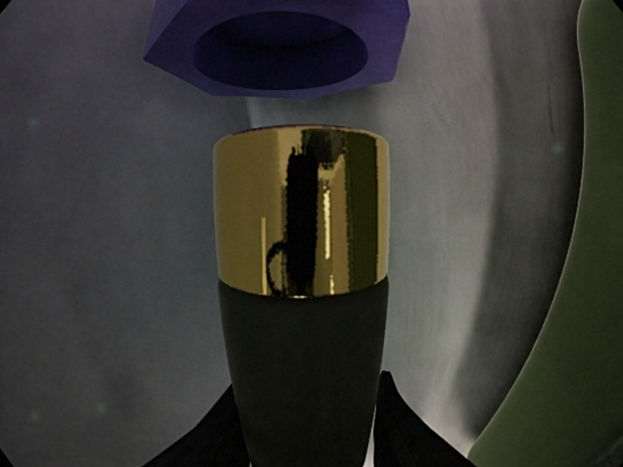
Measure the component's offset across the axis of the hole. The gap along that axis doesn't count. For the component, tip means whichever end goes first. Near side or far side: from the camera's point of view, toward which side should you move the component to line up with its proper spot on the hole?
Far side
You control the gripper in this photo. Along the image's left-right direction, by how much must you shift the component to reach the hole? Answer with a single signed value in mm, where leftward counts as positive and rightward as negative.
+5.9 mm
